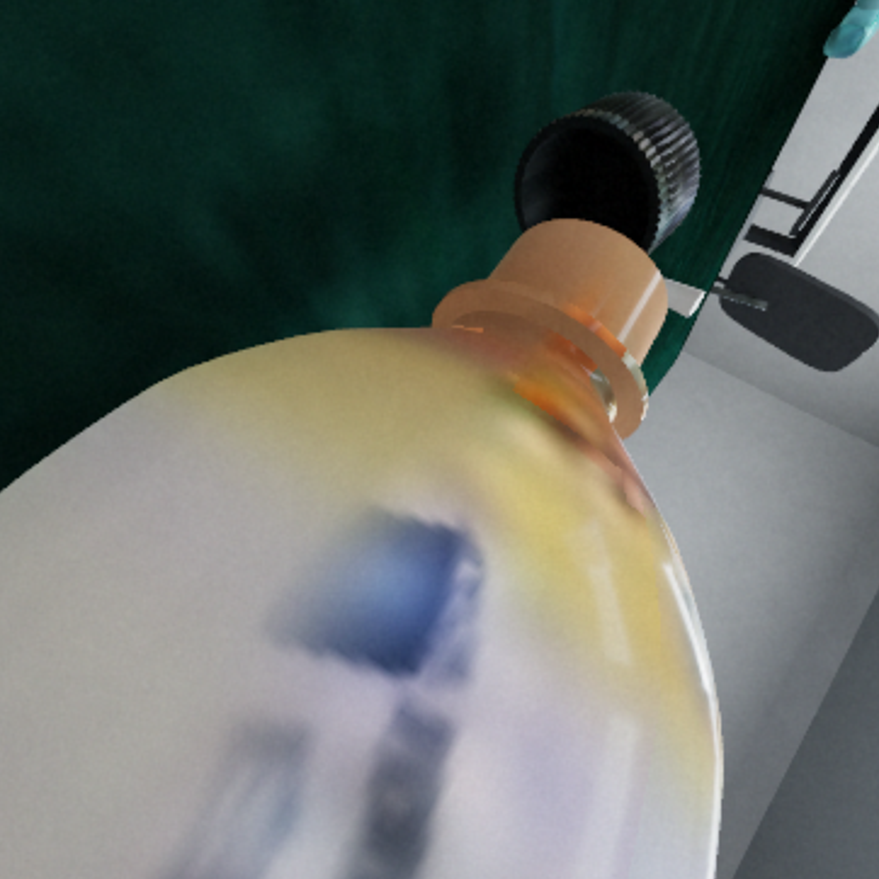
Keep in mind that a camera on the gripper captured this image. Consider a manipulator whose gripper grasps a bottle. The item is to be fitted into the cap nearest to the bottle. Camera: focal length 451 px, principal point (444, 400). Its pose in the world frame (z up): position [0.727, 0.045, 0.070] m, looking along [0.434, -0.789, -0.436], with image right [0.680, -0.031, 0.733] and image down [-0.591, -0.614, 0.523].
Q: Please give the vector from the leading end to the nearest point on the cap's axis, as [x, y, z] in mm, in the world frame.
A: [0.0, 0.1, -13.0]
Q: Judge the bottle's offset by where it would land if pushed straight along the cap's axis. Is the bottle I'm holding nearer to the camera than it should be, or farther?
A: It's nearer than it should be.
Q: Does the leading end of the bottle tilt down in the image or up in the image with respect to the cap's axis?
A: Up
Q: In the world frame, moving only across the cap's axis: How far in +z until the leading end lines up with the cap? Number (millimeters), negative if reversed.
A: -13
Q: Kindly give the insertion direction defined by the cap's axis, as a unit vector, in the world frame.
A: [1.00, 0.00, 0.00]
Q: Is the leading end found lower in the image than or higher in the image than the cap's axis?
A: Lower
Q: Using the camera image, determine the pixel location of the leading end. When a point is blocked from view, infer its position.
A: (581, 290)
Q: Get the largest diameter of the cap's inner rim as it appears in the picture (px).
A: 149
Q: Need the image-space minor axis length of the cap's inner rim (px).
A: 125
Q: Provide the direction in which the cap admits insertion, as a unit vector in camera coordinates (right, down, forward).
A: [0.68, -0.59, 0.43]
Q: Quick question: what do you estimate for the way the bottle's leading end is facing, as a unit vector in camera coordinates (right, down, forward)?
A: [0.54, -0.76, 0.37]
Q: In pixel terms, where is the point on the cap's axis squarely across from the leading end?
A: (513, 257)
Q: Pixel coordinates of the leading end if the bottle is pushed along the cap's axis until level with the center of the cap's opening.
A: (645, 234)
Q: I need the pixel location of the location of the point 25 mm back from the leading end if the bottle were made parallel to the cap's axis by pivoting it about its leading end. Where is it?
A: (473, 386)
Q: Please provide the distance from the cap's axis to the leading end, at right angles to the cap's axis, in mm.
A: 13
